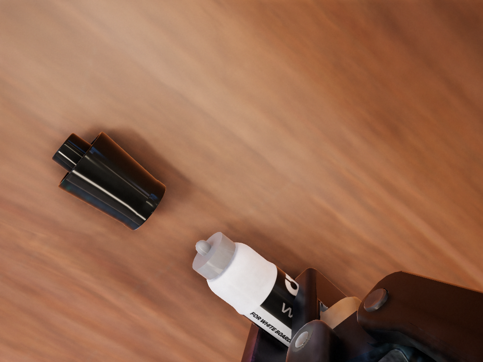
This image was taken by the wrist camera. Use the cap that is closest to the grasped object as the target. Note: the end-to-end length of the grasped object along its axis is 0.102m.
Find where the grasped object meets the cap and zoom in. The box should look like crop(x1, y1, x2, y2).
crop(50, 102, 310, 362)
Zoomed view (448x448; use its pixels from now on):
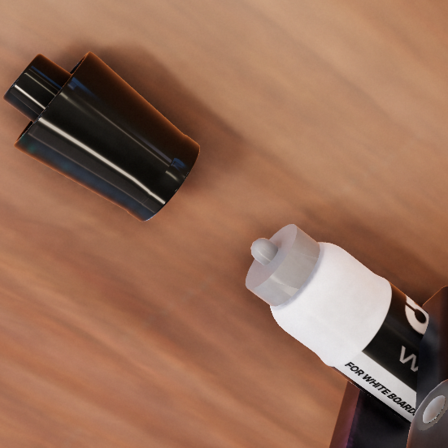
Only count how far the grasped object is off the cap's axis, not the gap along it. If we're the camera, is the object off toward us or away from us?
toward us
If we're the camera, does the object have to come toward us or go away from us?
away from us
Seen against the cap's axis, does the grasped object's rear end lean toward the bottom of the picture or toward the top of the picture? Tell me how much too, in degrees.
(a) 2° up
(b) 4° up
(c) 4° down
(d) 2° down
d
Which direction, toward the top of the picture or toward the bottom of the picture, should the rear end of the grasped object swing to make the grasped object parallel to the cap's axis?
up
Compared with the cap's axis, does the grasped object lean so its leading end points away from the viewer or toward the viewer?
away
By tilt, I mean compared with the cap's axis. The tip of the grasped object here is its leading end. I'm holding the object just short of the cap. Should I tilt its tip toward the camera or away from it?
Toward the camera.
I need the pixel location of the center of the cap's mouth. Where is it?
[170, 182]
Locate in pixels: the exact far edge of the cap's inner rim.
[163, 177]
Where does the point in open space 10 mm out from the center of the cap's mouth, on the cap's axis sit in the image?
[217, 217]
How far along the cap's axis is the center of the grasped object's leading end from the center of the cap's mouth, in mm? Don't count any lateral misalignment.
15.4 mm
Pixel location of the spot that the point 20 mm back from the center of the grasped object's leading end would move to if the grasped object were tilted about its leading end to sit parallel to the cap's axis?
[342, 306]
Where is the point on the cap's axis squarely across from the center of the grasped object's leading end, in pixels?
[242, 235]
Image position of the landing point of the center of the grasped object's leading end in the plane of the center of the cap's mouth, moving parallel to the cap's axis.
[177, 188]
